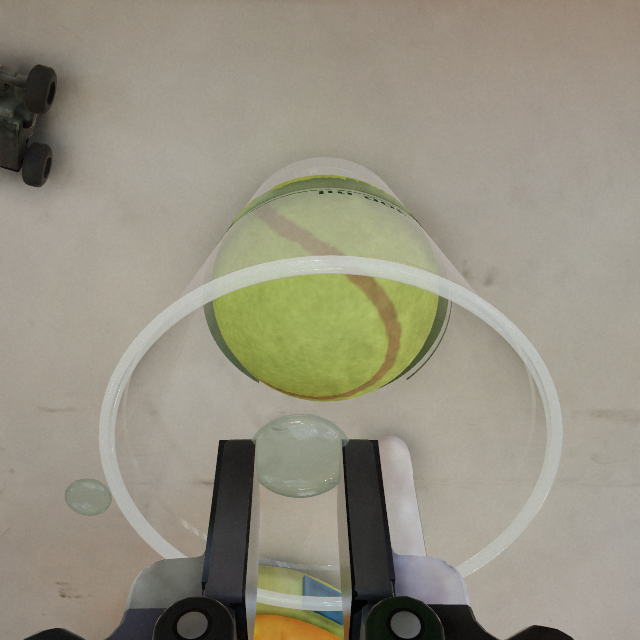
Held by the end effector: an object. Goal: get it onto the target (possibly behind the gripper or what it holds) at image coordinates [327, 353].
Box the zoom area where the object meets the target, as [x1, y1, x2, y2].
[170, 240, 430, 500]
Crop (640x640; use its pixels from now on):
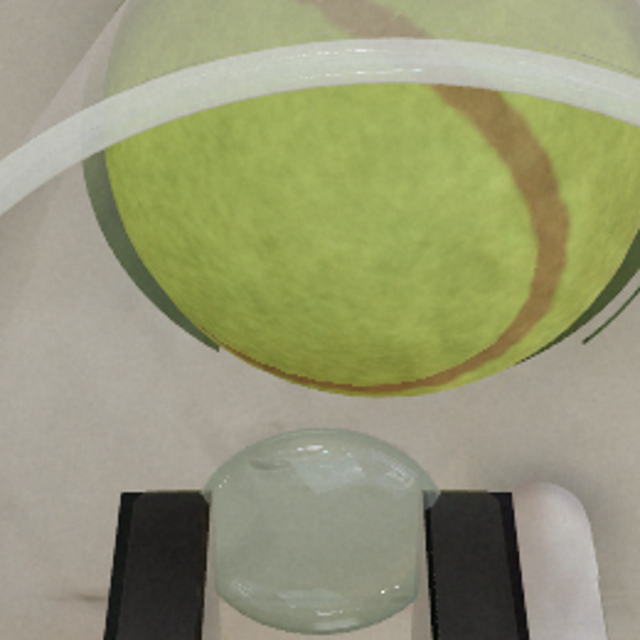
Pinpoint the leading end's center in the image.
x=320, y=507
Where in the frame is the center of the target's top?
x=387, y=278
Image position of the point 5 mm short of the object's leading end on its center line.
x=320, y=551
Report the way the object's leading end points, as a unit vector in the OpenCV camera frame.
[-0.02, -0.56, 0.83]
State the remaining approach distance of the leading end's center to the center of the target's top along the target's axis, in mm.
40.4 mm
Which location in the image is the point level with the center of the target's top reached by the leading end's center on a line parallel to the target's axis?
x=324, y=235
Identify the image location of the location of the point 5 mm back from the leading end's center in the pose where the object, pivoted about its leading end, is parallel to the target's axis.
x=319, y=549
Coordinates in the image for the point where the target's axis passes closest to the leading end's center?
x=397, y=554
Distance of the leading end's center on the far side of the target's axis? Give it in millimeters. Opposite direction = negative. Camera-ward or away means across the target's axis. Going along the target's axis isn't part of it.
-5.4
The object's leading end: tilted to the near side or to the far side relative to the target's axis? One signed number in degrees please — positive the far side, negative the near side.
-2
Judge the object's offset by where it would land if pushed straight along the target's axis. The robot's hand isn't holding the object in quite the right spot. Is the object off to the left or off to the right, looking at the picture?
It's off to the left.
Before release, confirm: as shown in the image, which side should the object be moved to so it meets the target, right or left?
Right
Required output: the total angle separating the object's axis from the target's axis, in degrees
2 degrees
